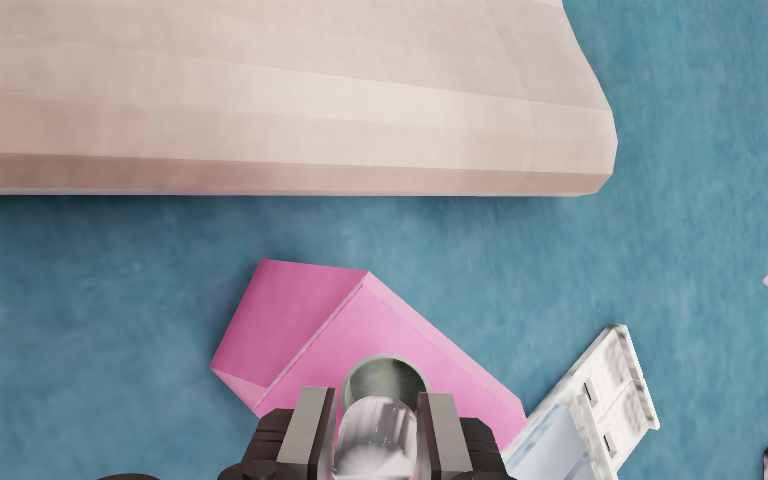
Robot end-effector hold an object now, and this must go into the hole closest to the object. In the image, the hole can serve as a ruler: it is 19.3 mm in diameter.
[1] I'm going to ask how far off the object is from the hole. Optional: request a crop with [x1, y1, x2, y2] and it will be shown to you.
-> [300, 300, 480, 480]
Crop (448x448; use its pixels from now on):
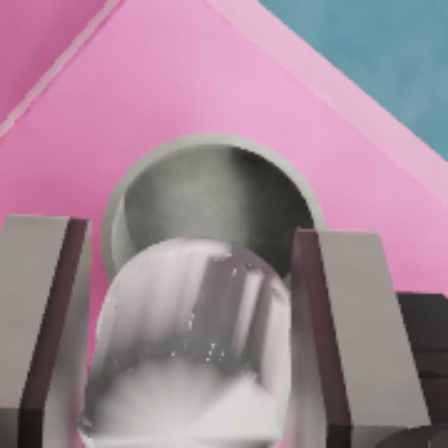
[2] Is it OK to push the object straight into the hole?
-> No. Tilt the object's tail end 4° toward the viewer, pivoting on its leading end. Move the object 1.6 mm toward the viewer. Then slide it straight in.
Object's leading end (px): (200, 330)
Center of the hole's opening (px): (213, 243)
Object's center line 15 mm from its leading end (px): (181, 417)
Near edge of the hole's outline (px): (231, 145)
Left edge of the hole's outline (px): (112, 224)
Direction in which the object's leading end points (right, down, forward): [0.09, -0.20, 0.98]
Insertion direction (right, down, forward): [0.06, -0.13, 0.99]
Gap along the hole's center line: 17.3 mm
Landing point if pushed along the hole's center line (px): (212, 259)
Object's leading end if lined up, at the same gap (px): (201, 312)
